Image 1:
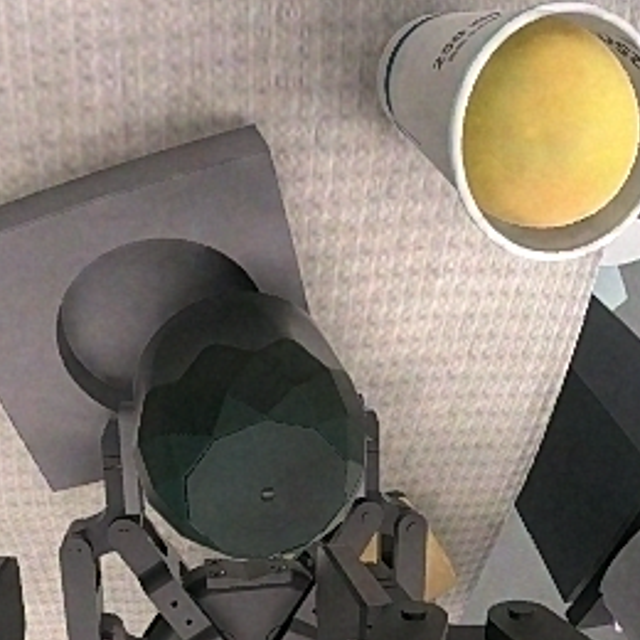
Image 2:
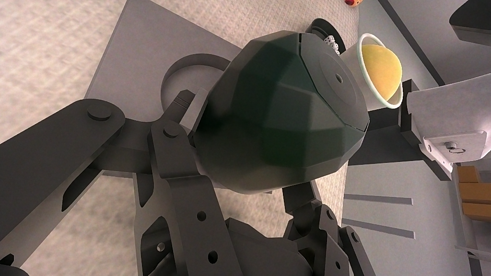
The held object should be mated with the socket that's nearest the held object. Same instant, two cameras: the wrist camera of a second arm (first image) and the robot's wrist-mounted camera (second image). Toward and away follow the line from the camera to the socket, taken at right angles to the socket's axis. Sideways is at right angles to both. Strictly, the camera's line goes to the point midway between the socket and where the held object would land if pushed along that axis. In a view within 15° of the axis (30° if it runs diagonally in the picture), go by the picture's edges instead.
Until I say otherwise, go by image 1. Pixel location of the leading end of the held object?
(238, 391)
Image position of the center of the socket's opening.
(163, 337)
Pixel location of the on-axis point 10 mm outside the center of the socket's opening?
(163, 352)
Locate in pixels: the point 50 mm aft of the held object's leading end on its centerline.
(258, 463)
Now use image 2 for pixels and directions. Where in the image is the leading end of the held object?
(246, 137)
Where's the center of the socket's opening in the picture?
(219, 101)
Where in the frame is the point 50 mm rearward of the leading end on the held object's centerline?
(305, 99)
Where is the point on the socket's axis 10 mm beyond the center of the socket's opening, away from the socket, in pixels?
(224, 95)
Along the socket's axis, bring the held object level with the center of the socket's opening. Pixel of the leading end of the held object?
(240, 140)
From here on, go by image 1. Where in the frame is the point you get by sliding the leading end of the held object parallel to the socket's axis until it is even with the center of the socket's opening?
(235, 376)
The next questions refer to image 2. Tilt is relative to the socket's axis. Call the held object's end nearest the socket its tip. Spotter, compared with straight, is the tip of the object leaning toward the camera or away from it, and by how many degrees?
Toward the camera, 9.9°
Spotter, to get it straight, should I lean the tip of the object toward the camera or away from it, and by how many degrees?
Away from the camera, 9.9°
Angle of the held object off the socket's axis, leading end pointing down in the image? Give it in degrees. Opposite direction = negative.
4.0
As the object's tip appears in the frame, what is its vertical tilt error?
Tip tilted down
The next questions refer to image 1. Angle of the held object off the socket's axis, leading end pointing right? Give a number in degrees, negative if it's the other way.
-1.5
